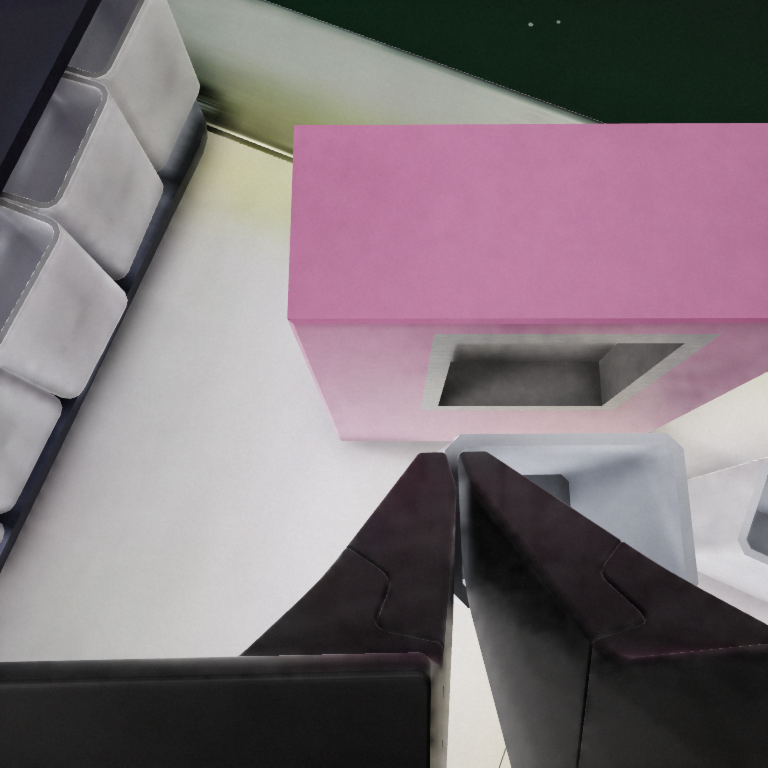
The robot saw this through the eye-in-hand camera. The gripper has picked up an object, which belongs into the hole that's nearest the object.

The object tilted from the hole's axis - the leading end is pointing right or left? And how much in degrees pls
1.0 degrees left
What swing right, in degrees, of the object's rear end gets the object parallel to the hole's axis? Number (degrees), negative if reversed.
-1.0
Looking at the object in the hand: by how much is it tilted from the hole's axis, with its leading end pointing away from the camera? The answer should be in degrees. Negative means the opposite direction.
-1.6
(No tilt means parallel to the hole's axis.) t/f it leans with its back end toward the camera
false
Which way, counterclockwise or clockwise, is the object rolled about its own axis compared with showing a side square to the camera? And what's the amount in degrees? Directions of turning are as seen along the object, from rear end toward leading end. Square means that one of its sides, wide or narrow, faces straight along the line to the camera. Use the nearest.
16.3 degrees clockwise
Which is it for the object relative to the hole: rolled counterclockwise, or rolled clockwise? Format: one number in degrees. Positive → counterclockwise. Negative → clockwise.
-6.2
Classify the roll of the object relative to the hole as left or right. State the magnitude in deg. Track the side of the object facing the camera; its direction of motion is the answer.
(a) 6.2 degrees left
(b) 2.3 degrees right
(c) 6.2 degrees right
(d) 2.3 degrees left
c
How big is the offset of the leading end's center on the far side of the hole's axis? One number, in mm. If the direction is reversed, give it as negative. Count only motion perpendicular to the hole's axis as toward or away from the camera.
-8.7
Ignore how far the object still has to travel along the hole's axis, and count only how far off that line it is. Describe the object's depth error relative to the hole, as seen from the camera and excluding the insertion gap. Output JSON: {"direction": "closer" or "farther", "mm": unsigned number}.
{"direction": "closer", "mm": 8.7}
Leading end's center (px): (520, 453)
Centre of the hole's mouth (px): (540, 379)
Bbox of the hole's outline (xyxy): [438, 343, 684, 405]
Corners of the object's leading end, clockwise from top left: (408, 468), (450, 434), (676, 432), (568, 466)
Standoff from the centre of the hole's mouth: 15.6 mm
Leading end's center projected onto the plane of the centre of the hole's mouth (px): (517, 369)
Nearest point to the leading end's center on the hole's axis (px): (544, 459)
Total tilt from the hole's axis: 1.9 degrees
